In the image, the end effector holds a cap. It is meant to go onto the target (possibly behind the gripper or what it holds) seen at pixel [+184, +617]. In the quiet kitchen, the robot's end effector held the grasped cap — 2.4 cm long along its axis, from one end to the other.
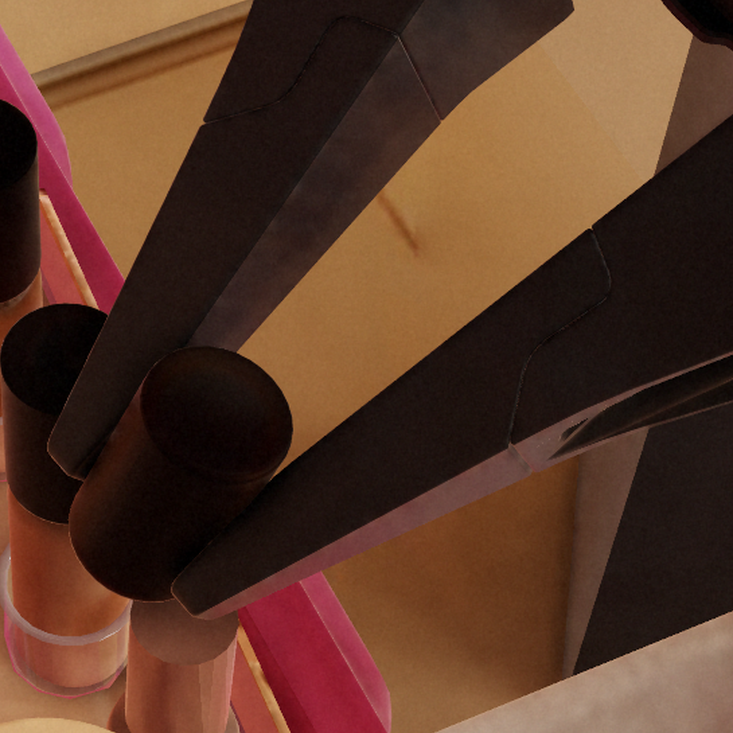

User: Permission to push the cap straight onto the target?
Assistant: No. Tilt the cap's rear end 16 deg left, pivoting on its bottom. Shift the cap 0.0051 m right and 0.0009 m towards the camera. Then guide it straight on.
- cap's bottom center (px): (138, 537)
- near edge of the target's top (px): (181, 665)
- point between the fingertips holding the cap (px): (119, 527)
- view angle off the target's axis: 30 deg
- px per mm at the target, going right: 9.9
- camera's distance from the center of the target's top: 29.0 cm
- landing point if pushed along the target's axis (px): (134, 605)
